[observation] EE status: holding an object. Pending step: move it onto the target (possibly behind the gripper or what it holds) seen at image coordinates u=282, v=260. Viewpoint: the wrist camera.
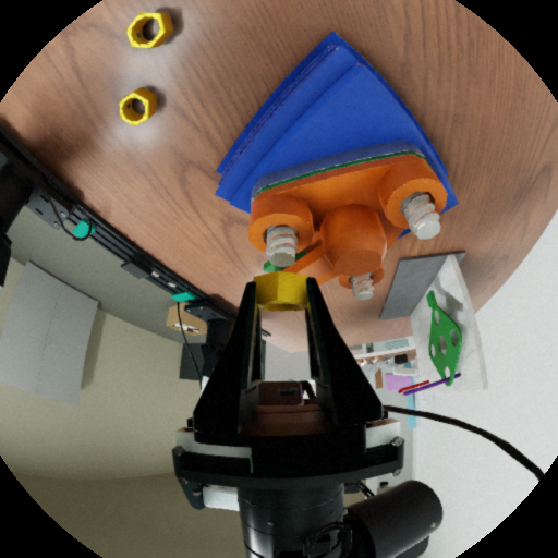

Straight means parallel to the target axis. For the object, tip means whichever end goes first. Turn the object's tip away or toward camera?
away
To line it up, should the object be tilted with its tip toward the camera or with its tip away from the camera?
Tilt it 12° with its tip away from the camera.
